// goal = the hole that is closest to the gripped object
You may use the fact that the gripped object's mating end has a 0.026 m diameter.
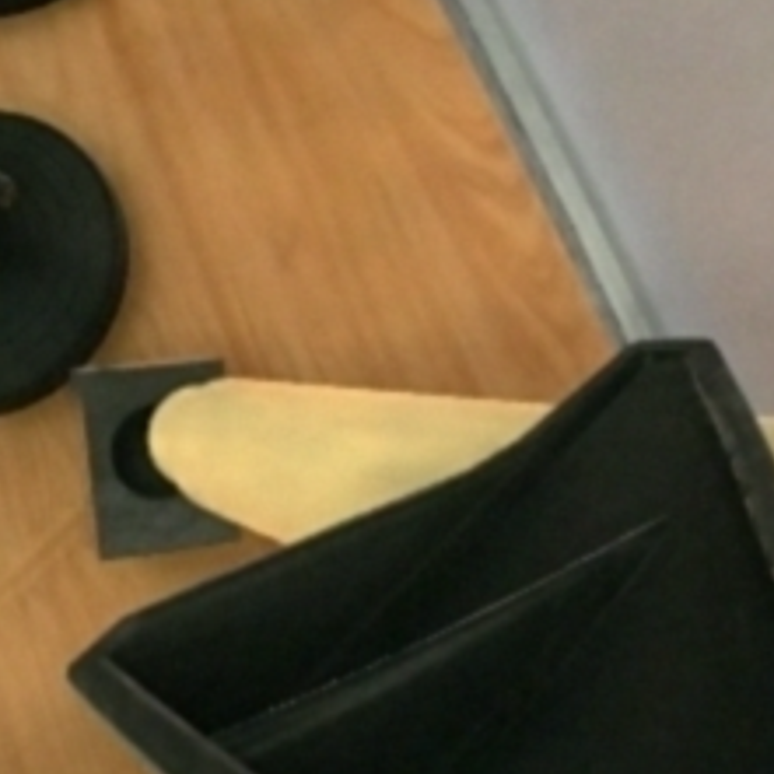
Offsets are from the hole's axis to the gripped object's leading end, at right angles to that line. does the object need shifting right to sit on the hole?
no

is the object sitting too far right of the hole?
yes

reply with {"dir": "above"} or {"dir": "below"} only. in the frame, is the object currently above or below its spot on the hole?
{"dir": "above"}

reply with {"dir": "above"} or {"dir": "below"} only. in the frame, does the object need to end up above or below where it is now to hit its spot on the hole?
{"dir": "below"}

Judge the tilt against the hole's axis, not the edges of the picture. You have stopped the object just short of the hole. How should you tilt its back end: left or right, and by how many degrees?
Left, 10°

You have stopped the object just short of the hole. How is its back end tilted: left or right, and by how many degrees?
Right, 10°
